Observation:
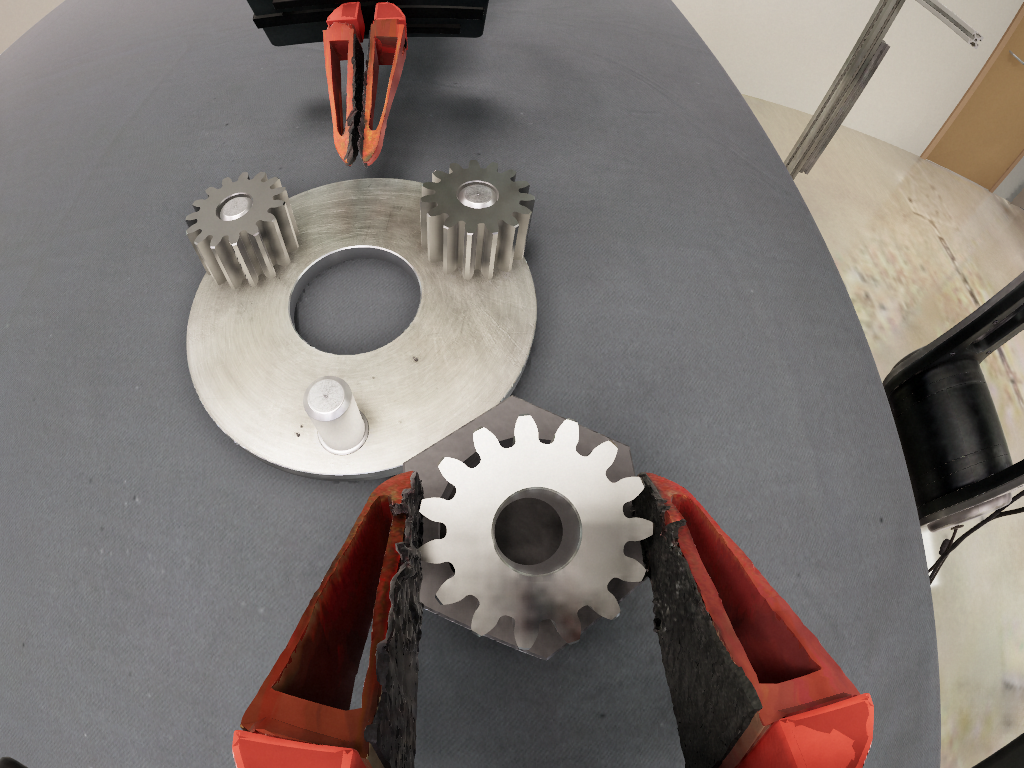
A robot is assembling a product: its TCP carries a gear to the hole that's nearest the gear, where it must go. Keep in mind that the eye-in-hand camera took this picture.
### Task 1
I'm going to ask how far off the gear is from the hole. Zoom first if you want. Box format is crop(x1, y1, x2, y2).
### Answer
crop(300, 330, 700, 730)
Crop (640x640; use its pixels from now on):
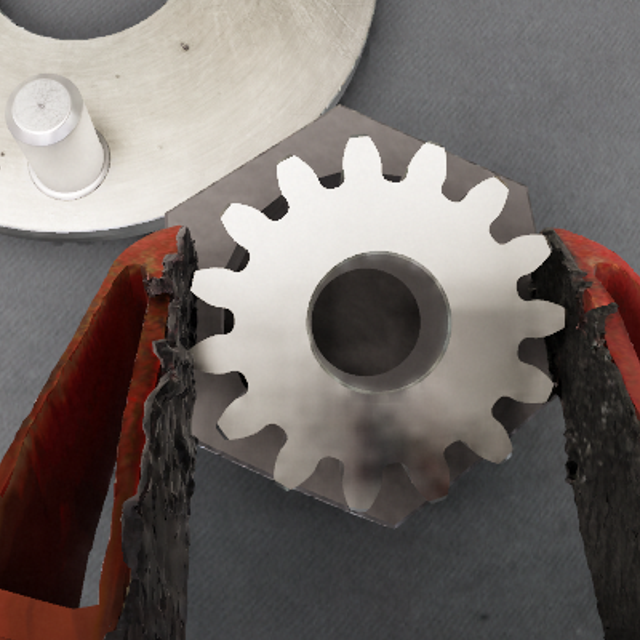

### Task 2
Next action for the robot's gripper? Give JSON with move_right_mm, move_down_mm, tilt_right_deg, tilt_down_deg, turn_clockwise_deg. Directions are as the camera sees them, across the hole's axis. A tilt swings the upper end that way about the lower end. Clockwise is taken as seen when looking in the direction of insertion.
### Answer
{"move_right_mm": 1.5, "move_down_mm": -4.5, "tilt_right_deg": 5, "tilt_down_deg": -11, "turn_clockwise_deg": 0}
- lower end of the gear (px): (365, 322)
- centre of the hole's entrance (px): (366, 305)
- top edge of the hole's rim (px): (364, 170)
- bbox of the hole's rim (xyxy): [221, 170, 505, 448]
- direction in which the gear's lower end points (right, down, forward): [-0.03, 0.28, 0.96]
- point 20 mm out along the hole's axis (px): (388, 273)

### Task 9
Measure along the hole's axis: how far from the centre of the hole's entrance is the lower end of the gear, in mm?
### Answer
Hard to tell when looking along the axis: roughly 6 to 19 mm. A look from the side would help.
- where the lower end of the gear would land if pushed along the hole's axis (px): (356, 334)
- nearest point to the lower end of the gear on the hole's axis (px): (376, 291)
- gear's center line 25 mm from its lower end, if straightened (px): (397, 280)
